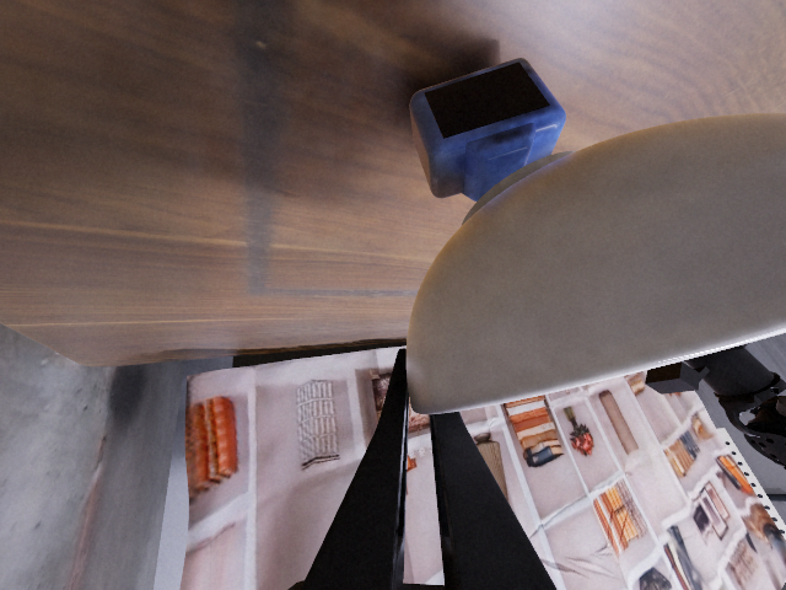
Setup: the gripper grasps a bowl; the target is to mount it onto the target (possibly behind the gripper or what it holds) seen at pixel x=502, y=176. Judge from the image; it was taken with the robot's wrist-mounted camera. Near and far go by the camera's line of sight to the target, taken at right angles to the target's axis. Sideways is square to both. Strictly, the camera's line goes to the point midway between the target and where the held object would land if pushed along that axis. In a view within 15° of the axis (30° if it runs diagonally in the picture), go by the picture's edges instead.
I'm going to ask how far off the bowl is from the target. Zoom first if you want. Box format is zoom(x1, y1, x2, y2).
zoom(350, 50, 750, 450)
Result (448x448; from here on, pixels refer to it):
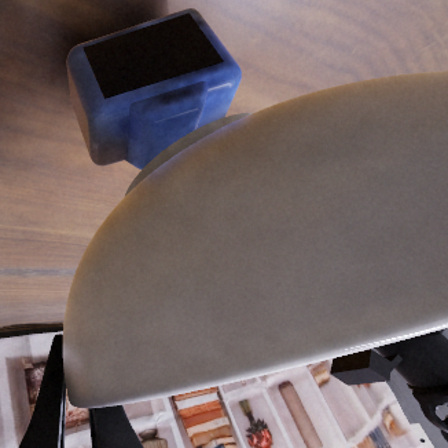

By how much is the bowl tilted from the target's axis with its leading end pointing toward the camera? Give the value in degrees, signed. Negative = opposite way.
7

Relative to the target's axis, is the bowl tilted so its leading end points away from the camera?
no

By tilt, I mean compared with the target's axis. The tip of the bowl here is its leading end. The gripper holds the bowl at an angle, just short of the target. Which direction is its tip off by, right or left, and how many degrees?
Left, 2 degrees

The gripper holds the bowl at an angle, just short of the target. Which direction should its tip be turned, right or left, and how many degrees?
Right, 2 degrees

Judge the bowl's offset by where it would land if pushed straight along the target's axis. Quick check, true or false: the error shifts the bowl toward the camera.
True

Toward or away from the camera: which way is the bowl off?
Toward the camera
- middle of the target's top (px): [170, 141]
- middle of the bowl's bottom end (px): [191, 174]
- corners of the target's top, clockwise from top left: [150, 120], [206, 103], [187, 159], [142, 172]
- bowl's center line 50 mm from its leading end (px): [259, 292]
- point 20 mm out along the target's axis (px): [189, 176]
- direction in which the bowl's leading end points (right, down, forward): [-0.30, -0.89, 0.33]
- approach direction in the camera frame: [-0.21, -0.89, 0.41]
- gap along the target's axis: 0.0229 m
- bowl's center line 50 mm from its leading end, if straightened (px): [254, 291]
